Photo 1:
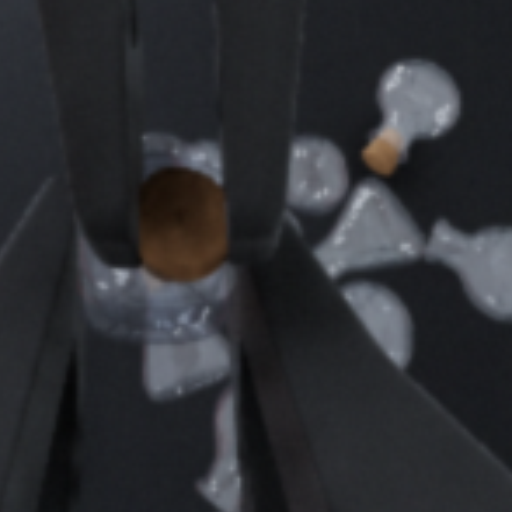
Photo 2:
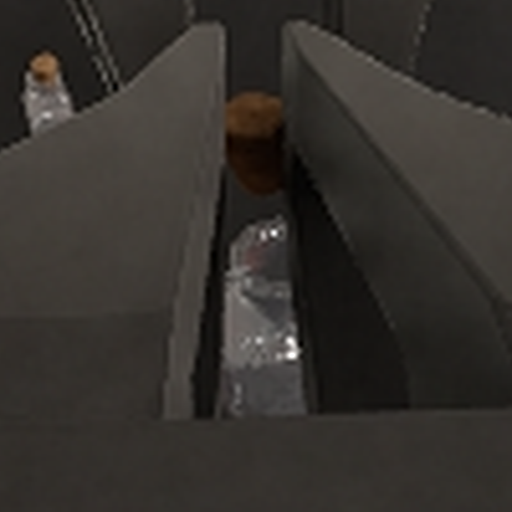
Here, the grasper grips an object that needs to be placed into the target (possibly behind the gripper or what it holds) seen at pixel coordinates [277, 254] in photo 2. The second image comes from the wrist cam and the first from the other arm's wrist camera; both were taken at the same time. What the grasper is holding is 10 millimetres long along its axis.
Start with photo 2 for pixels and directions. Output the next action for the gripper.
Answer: Tilt the object's tail end 7° right and 4° closer to the camera, pivoting on its bottom. Move the object 1 mm right and 6 mm closer to the camera. Then slide it straight in.
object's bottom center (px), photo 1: (168, 248)
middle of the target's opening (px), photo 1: (155, 185)
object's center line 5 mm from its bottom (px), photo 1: (177, 232)
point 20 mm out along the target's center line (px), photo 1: (155, 82)
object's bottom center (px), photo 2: (264, 183)
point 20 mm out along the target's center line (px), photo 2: (272, 116)
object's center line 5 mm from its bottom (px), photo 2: (257, 148)
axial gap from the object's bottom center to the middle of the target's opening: 4 mm
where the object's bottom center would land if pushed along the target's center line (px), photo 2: (265, 208)
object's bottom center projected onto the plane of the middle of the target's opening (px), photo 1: (168, 264)
